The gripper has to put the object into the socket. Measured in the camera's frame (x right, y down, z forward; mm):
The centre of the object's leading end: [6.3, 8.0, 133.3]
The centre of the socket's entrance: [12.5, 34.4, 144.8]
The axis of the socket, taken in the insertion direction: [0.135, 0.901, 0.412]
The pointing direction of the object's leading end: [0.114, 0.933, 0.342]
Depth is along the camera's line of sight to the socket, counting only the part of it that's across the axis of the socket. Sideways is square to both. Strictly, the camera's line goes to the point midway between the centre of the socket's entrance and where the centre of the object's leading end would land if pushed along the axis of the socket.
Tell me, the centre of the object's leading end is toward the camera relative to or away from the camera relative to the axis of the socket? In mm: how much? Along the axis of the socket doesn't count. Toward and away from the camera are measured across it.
0.6 mm away
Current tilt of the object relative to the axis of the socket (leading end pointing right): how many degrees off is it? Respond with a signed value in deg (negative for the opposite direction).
-1
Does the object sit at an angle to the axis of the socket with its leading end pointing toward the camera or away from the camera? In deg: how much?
4 deg toward
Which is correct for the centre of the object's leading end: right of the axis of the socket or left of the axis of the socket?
Left
